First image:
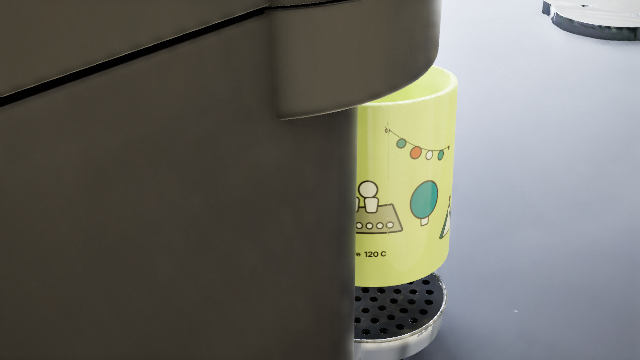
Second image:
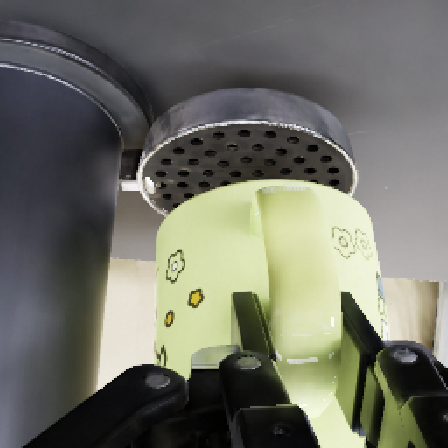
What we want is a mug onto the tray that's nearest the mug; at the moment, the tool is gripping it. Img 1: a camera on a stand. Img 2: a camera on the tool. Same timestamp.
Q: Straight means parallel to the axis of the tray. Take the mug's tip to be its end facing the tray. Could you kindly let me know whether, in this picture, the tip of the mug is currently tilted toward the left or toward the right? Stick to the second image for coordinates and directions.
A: The tip is tilted toward the left.
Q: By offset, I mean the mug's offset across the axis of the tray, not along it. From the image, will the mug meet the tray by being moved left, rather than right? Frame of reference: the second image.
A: Yes
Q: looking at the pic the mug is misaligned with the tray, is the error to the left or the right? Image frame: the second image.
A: to the right
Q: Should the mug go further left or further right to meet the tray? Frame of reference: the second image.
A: left
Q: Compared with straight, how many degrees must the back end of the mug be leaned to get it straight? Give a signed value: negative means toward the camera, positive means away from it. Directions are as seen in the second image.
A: +4°
